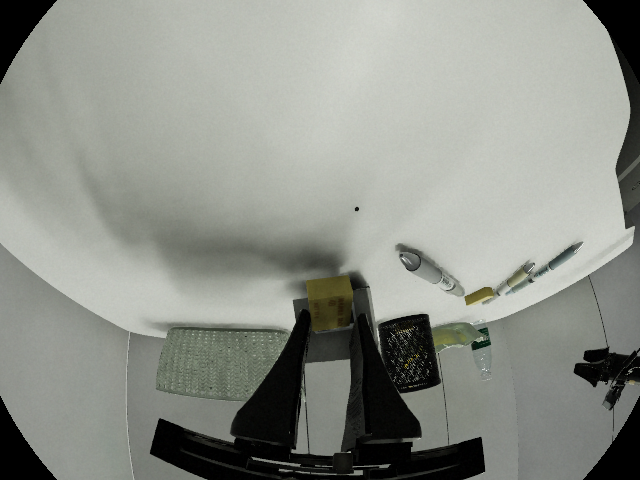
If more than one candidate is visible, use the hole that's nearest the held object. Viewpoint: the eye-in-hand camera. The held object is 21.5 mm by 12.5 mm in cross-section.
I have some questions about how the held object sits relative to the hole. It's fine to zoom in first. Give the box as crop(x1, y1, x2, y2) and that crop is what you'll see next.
crop(260, 260, 400, 400)
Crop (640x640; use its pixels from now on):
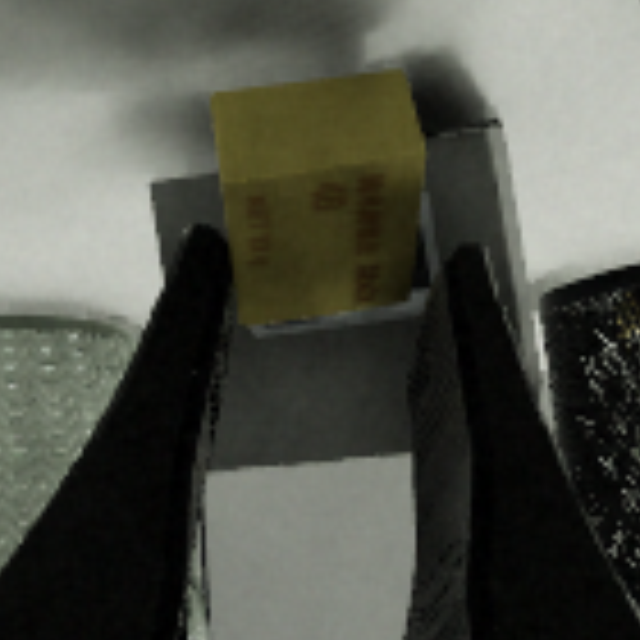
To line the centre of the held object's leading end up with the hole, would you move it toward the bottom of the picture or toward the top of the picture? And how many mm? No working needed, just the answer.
0.2 mm up
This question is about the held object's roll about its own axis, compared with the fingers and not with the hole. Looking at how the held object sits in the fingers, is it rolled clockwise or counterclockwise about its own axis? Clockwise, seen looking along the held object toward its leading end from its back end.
Counterclockwise
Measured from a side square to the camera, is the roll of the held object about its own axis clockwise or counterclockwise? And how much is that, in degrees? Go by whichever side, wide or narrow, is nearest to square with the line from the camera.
9° counterclockwise
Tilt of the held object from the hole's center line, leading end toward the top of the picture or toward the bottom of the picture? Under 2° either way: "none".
Down
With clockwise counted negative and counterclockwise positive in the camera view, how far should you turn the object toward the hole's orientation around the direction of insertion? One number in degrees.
-5°
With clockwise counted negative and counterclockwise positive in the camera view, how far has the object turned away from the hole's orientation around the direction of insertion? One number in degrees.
+5°
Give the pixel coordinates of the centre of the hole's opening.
x=338, y=265
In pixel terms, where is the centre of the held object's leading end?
x=318, y=276
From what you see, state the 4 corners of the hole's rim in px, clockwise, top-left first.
x=244, y=223, x=416, y=196, x=434, y=306, x=261, y=329
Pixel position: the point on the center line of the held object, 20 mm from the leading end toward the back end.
x=317, y=188
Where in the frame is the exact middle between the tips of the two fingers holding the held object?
x=320, y=286
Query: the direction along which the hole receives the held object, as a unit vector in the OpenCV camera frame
[0.25, 0.19, 0.95]
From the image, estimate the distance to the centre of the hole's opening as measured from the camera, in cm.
15.4 cm
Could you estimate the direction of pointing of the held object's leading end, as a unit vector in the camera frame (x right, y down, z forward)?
[0.03, 0.75, 0.66]
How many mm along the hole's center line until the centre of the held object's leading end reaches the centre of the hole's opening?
Hard to tell from nearly end-on: probably 0 to 12 mm. A side view would help.
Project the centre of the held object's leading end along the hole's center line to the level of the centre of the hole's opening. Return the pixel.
x=334, y=266
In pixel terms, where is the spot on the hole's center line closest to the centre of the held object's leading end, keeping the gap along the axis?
x=322, y=274
